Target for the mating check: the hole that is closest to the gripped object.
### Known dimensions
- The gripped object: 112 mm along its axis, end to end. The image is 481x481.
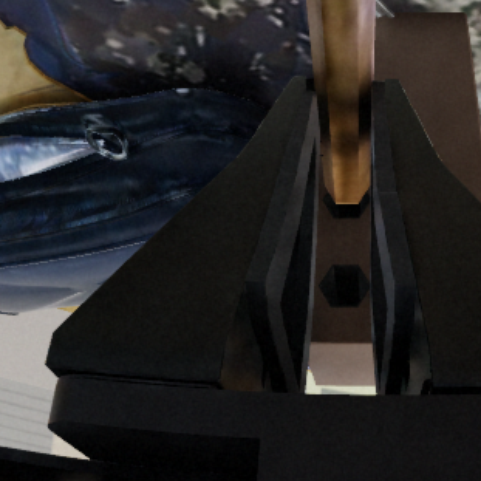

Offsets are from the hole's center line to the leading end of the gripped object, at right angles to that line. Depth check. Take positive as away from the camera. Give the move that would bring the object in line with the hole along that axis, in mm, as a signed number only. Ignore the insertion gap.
+2.4
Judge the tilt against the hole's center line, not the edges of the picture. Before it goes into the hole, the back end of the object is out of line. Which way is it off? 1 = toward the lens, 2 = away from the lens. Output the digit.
1
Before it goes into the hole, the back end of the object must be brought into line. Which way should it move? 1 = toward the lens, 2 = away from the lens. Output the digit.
2
